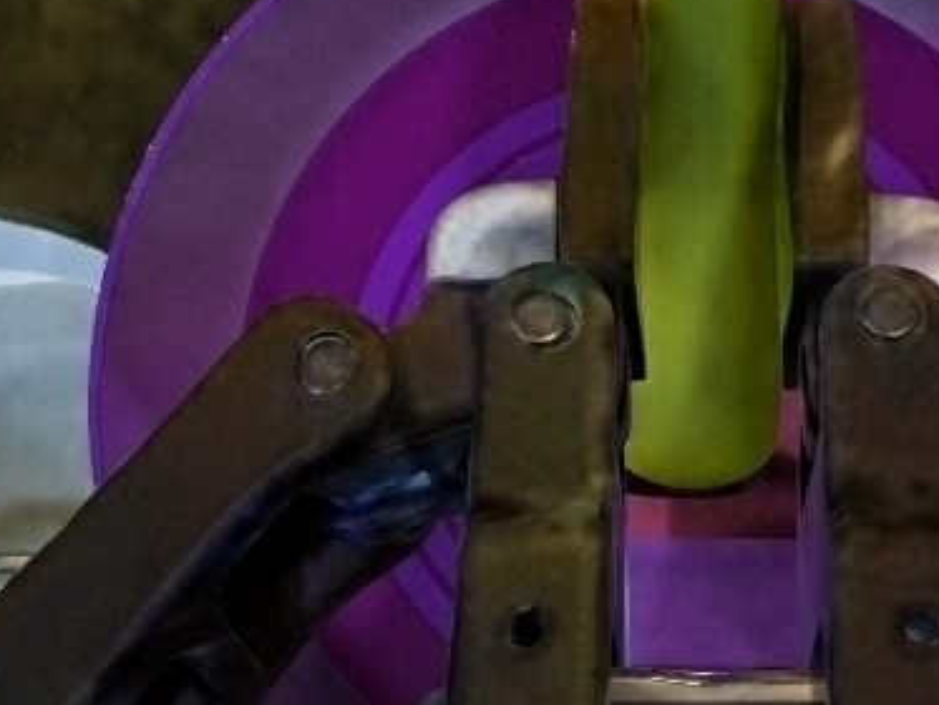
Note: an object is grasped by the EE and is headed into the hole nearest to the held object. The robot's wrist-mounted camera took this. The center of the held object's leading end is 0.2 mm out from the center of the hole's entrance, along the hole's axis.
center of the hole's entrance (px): (676, 468)
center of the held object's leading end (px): (690, 482)
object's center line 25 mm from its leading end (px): (697, 343)
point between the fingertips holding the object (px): (705, 54)
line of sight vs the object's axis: 44°
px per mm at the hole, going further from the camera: 5.2
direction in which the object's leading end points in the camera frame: [-0.04, 0.77, 0.63]
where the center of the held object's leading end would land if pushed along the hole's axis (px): (690, 483)
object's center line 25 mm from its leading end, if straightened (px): (694, 345)
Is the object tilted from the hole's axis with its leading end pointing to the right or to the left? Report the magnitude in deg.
1° left
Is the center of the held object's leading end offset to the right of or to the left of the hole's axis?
right
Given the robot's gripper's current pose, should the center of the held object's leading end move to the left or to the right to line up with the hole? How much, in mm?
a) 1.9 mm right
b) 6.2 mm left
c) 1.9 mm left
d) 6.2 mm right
c
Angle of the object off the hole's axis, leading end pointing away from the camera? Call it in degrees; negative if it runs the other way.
-1
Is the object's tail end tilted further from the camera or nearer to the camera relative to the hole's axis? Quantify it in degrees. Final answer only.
1° further
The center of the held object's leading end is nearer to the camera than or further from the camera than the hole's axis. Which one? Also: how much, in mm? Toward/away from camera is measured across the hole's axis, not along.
2.8 mm nearer
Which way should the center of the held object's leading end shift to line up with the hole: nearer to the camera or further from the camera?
further
